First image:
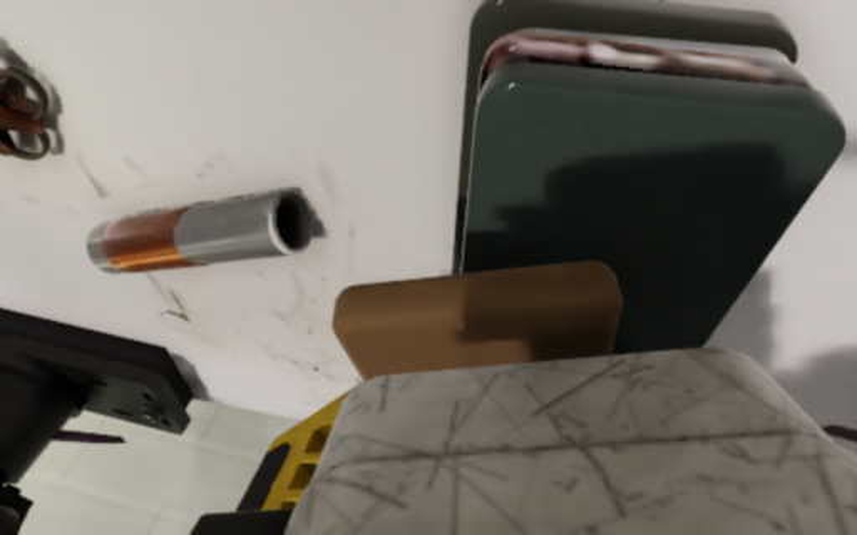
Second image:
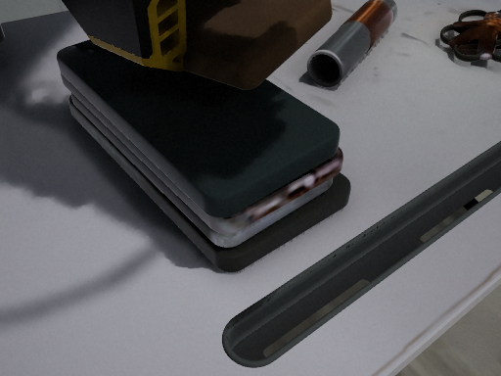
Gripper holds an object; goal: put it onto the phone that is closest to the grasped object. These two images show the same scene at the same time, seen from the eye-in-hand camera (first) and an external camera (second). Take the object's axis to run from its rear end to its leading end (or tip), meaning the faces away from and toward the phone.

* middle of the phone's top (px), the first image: x=574, y=329
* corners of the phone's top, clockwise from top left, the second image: x=49, y=49, x=165, y=14, x=351, y=130, x=214, y=203
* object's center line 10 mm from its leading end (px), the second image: x=214, y=16
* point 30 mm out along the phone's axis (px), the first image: x=571, y=417
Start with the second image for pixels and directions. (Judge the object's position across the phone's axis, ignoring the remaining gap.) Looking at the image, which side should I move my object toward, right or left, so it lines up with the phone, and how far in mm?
Left, 19.2 mm
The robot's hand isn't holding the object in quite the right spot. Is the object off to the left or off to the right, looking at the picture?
It's off to the right.
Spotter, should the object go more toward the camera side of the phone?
Yes
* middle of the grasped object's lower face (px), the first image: x=486, y=367
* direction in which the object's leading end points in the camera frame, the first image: [0.00, -0.78, 0.63]
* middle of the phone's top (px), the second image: x=184, y=85
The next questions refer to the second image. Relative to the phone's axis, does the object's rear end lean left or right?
left
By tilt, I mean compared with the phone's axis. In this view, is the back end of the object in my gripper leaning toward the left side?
Yes
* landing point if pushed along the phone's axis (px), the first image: x=495, y=318
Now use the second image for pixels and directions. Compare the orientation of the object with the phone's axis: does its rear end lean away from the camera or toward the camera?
toward
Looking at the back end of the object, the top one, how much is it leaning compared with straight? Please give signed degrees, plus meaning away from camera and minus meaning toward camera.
-3.3°
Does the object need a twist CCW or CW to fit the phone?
It needs a 10.6° twist CW.
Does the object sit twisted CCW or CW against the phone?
It sits twisted 10.6° CCW.
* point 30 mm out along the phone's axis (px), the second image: x=178, y=27
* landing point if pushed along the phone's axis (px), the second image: x=221, y=68
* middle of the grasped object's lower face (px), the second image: x=220, y=34
